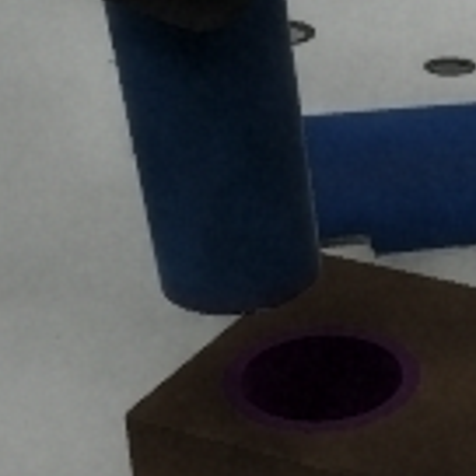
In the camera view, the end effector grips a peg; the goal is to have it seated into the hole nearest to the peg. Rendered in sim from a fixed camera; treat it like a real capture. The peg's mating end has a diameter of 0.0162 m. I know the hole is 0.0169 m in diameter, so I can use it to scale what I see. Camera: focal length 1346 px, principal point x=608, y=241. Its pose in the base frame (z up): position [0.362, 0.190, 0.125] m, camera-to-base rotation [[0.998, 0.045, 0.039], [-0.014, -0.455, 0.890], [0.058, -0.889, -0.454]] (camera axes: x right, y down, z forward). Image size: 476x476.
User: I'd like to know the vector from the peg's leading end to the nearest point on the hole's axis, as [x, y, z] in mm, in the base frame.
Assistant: [7.5, 0.3, 0.0]

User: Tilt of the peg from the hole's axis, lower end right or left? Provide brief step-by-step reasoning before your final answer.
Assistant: Lower end at x=243, y=277
20 mm back along its center line: x=213, y=93
If it were straight, that would be at x=229, y=92
The difference has a component of 15.8 px left
At about 10.95 px/mm, that's 15.8 / 10.95 = 1.4 mm
Its top leans asin(1.4 / 20) = 4° that way, so its lower end points right
Answer: Right

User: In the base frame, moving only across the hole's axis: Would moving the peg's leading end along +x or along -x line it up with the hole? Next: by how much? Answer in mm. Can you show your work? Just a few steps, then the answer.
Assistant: Move right ≈ 7.4 mm, along [0.97, 0.23, 0.00]
Move to the far side ≈ -1.4 mm, along [-0.23, 0.97, 0.00]
x: 7.4 × 0.97 + -1.4 × -0.23 = 7.5 mm
Answer: +x, 7.5 mm

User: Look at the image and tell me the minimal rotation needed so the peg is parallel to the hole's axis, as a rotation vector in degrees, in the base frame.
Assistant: [-1, 4, 0]

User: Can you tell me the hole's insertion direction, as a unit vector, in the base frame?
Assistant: [0.00, 0.00, -1.00]

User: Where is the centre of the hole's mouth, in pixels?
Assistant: x=322, y=376

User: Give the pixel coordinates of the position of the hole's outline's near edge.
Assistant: x=327, y=421

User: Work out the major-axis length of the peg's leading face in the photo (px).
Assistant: 163 px

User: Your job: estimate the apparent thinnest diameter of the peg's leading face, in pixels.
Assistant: 74 px

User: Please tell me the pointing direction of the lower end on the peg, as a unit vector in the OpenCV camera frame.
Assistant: [0.01, 0.88, 0.47]

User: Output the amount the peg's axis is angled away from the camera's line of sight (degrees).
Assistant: 62°

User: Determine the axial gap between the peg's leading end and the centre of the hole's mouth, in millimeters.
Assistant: 11.7 mm

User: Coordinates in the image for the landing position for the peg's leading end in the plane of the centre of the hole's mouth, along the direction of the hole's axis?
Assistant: x=250, y=374

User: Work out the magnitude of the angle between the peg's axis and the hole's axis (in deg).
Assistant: 4°
